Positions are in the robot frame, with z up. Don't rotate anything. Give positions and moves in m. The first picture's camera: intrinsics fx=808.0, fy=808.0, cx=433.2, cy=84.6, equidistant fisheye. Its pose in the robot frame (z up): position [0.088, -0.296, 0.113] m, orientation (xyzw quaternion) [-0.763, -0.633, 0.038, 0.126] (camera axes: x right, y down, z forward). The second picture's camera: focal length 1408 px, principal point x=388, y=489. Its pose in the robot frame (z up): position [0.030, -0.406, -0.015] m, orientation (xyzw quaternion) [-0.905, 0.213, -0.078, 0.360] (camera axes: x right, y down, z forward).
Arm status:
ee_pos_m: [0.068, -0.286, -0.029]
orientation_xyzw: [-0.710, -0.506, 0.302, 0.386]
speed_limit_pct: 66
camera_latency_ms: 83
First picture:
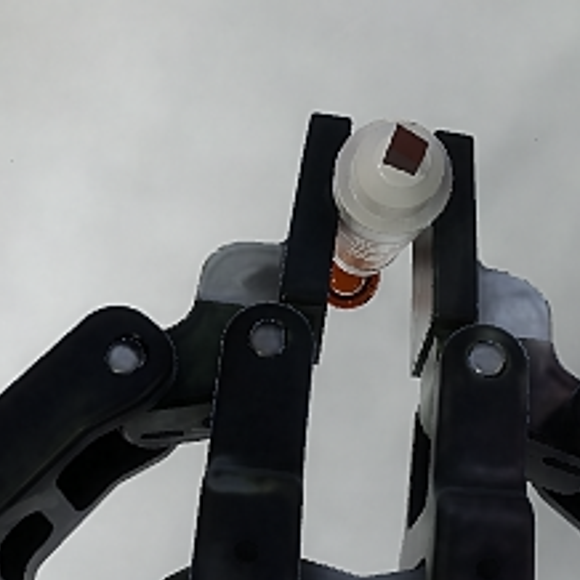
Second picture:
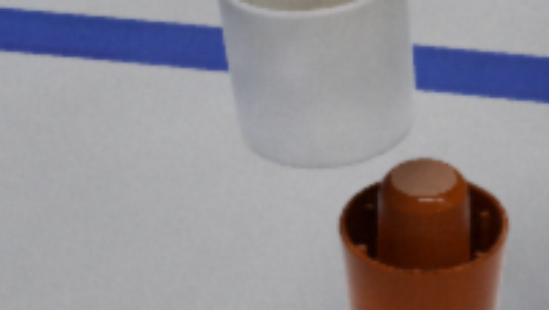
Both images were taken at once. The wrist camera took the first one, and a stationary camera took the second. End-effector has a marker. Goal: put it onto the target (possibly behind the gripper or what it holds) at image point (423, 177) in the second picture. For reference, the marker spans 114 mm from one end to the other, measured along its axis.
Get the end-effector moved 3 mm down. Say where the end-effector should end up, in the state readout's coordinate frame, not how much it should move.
[0.068, -0.286, -0.032]
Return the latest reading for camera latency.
83 ms
